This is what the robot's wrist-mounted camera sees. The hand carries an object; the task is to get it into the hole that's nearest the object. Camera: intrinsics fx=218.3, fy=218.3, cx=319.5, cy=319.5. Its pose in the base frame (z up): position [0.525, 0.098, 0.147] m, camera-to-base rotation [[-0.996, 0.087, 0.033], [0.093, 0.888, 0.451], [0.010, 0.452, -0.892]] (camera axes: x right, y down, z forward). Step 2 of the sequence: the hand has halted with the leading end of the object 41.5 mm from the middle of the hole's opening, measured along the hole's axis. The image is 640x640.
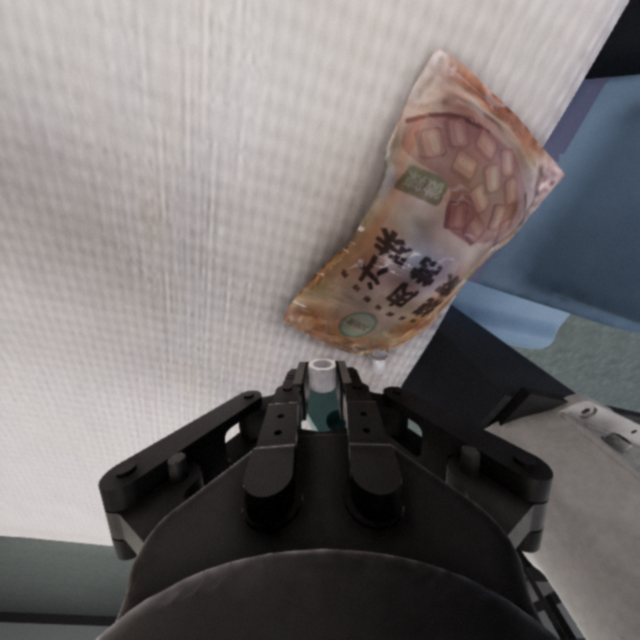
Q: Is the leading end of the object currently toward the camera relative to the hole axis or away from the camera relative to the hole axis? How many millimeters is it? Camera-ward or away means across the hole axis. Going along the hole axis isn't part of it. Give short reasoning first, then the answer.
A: Leading end at (322, 386), hole at (338, 420)
Gap along the axis ≈ 41.5 mm
Pushed straight in, it lands at (328, 425)
Its miss has a component of 4.1 px toward the camera
Scale that way ≈ 1.1 px/mm
Offset = 4.1 / 1.1 = 3.7 mm
Answer: Toward, 3.7 mm
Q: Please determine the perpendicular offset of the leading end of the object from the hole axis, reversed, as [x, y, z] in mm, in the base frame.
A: [-7.9, -0.3, -4.2]
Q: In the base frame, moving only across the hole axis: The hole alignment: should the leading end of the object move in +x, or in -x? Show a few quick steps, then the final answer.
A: Move right ≈ 8.2 mm, along [-1.00, -0.03, -0.06]
Move away from the camera ≈ 3.7 mm, along [0.06, 0.00, -1.00]
x: 8.2 × -1.0 + 3.7 × 0.06 = -8.0 mm
Answer: -x
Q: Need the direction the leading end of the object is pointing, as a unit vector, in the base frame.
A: [0.09, 0.96, 0.26]
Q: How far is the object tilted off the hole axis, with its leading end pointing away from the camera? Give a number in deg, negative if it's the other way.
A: -14
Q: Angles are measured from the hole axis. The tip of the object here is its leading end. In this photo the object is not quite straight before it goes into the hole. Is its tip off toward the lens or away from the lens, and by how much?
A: Toward the lens, 14°
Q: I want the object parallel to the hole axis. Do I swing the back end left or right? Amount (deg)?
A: Left, 8 degrees
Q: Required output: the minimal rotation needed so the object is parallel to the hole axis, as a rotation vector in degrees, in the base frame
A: [-15, -1, 7]
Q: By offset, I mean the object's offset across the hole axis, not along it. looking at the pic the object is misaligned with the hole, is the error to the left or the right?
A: to the left
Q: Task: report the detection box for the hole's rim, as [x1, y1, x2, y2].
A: [326, 409, 351, 431]
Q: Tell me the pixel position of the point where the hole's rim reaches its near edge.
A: (340, 431)
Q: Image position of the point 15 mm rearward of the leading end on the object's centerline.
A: (322, 366)
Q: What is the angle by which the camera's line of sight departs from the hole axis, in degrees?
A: 38 degrees
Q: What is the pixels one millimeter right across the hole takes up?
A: 1.3
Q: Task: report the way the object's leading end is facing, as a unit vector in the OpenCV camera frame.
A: [0.00, 0.98, 0.21]
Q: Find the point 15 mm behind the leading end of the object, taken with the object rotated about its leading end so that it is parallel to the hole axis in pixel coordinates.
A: (319, 369)
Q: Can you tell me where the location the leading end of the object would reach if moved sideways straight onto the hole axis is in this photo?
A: (333, 380)
